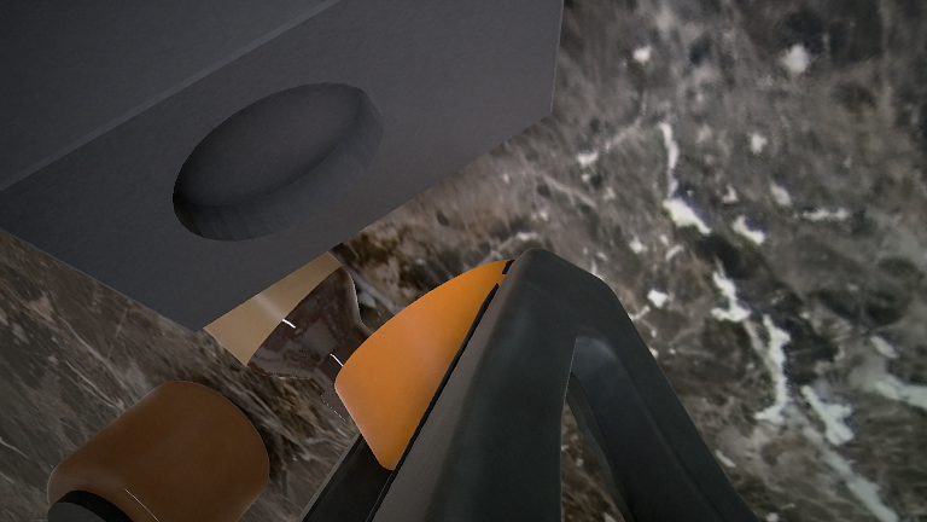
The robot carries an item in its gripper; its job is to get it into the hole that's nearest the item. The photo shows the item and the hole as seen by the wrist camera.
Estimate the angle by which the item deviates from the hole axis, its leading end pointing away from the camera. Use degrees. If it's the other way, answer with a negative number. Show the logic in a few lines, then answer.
If it were straight, the item would be seen about 75° from end-on
It's seen about 75° from end-on
Its tail end leans 75 - 75 = 0°
Answer: 0
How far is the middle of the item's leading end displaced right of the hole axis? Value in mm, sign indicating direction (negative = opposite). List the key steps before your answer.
Leading end at (431, 329), hole at (286, 168)
Gap along the axis ≈ 36.2 mm
Pushed straight in, it lands at (316, 153)
Its miss has a component of 33.7 px right
Scale that way ≈ 6.09 px/mm
Offset = 33.7 / 6.09 = 5.5 mm
Answer: 5.5
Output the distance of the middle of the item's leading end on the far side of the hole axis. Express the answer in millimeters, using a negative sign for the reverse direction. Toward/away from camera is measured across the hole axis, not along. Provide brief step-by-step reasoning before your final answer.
Leading end at (431, 329), hole at (286, 168)
Gap along the axis ≈ 36.2 mm
Pushed straight in, it lands at (316, 153)
Its miss has a component of 2.9 px away from the camera
Scale that way ≈ 3.35 px/mm
Offset = 2.9 / 3.35 = 0.9 mm
Answer: 0.9
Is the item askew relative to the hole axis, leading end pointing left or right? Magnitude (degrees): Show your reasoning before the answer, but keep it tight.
Leading end at (431, 329)
10 mm back along its center line: (469, 385)
If it were straight, that would be at (468, 385)
The difference has a component of 1.2 px right
At about 6.92 px/mm, that's 1.2 / 6.92 = 0.2 mm
Its tail end leans asin(0.2 / 10) = 1° that way, so its leading end points left
Answer: left, 1°
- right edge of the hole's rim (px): (381, 111)
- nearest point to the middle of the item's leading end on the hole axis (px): (399, 349)
